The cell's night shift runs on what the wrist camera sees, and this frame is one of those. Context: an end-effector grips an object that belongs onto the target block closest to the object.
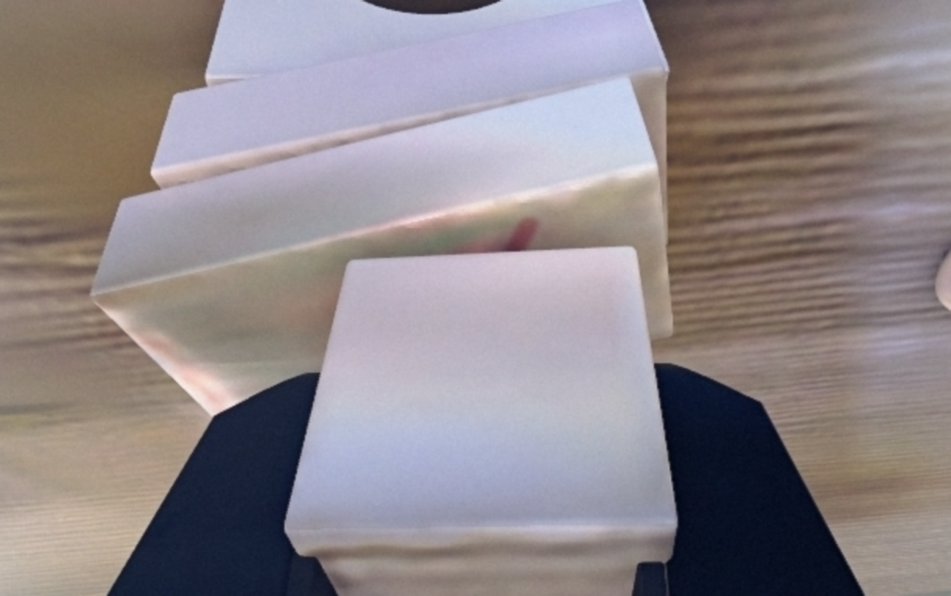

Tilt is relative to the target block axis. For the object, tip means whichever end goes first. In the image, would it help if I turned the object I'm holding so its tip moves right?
No

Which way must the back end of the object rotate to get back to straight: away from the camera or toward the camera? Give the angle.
Away from the camera, 5°

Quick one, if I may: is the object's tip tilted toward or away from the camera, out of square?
Away

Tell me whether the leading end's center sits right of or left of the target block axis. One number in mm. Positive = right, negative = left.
10.4

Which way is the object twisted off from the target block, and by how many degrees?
Clockwise, 8°

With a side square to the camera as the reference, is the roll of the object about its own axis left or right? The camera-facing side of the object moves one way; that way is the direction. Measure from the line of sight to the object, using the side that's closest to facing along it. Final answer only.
Left

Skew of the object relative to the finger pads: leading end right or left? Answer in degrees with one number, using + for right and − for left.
0

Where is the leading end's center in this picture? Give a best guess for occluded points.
(499,344)

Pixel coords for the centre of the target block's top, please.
(404,319)

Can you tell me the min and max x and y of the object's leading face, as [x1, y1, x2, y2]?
[343, 242, 635, 422]

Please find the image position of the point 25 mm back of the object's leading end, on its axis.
(492,563)

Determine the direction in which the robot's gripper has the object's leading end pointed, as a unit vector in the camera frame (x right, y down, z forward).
[0.03, -0.70, 0.71]

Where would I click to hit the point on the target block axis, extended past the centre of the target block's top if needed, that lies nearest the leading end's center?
(404,349)

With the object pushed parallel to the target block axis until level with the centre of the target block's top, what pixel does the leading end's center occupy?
(496,314)
